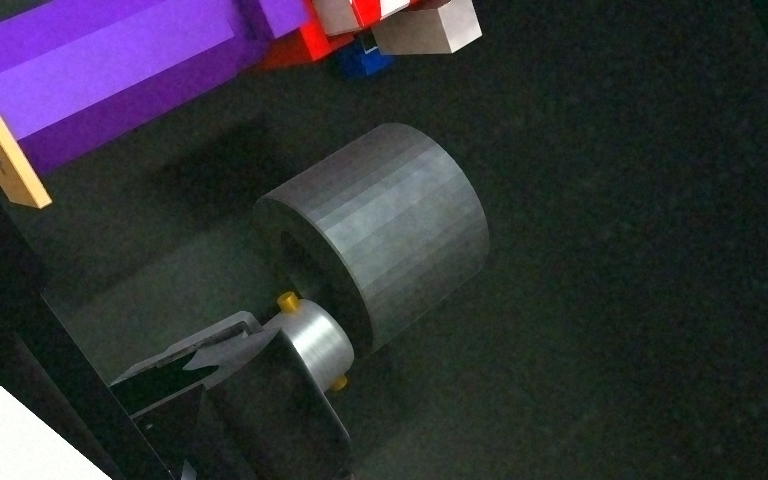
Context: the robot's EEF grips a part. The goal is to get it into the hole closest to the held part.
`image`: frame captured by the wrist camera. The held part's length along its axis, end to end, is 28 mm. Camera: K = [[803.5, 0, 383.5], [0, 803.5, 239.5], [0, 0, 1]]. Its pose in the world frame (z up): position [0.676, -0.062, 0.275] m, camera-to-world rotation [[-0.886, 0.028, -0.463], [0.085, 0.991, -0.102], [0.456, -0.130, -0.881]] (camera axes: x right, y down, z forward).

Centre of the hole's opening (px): (309, 280)
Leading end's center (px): (325, 330)
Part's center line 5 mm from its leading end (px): (309, 344)
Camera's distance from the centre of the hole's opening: 19.7 cm
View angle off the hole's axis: 69 deg
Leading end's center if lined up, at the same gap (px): (280, 301)
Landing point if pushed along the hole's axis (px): (356, 308)
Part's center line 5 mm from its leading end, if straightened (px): (308, 343)

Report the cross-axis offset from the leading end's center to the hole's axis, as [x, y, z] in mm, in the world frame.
[4.4, -7.9, -16.0]

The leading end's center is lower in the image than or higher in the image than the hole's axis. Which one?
Lower

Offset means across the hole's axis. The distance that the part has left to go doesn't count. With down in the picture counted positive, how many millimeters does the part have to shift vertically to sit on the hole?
-11.7 mm

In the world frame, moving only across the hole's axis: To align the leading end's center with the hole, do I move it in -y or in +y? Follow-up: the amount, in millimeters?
7.9 mm -y

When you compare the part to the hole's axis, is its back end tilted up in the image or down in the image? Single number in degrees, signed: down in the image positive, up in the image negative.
5

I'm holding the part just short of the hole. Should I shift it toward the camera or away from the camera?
I should shift it away from the camera.

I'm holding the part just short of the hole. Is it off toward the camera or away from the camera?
It's off toward the camera.

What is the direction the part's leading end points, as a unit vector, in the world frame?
[-0.83, -0.56, -0.02]
